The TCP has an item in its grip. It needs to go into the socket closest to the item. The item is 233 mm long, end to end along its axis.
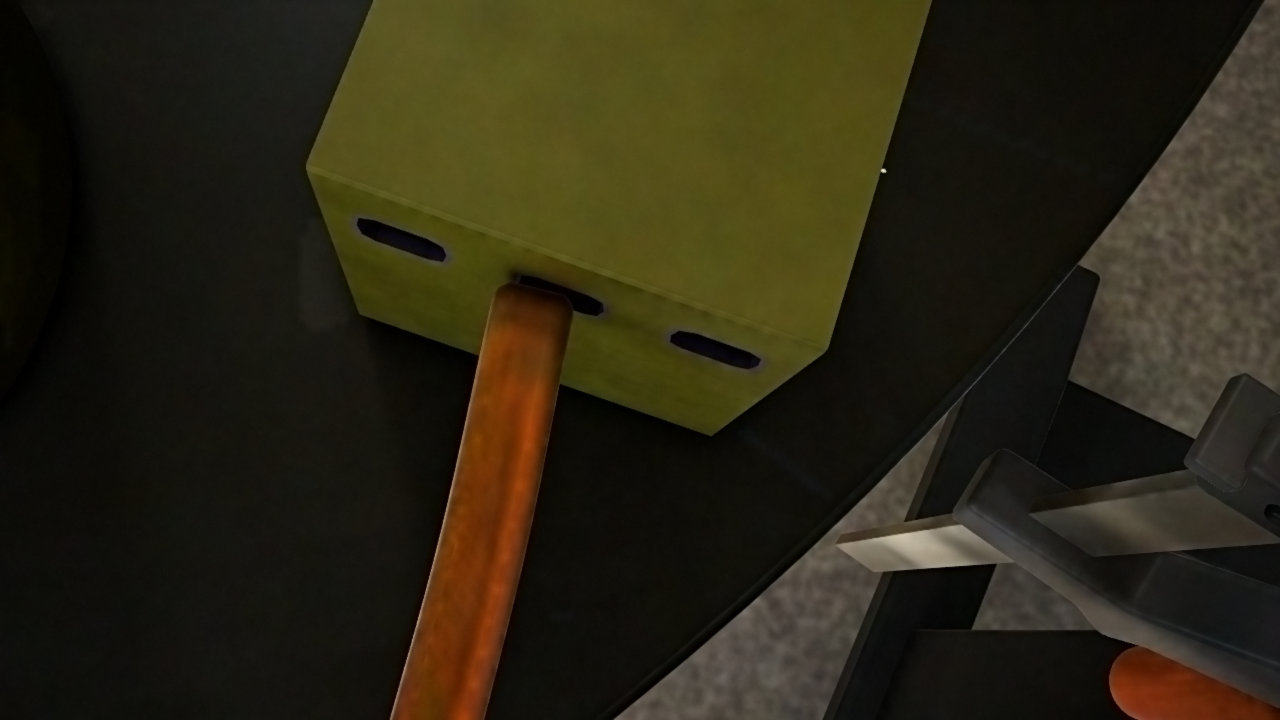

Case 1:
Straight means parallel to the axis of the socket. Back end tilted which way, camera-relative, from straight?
Toward the camera.
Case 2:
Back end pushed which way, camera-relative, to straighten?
Away from the camera.
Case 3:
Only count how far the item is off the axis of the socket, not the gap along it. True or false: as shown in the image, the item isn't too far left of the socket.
False
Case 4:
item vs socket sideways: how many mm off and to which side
2.7 mm, left
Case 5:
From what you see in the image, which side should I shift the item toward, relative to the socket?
The right
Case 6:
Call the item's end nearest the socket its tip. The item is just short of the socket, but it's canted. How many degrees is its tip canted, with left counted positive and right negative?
+6°
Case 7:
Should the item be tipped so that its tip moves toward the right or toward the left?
Its tip should move toward the right.
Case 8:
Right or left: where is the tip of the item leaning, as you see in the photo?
left
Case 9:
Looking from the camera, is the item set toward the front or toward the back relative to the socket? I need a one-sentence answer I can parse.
It is set toward the front.
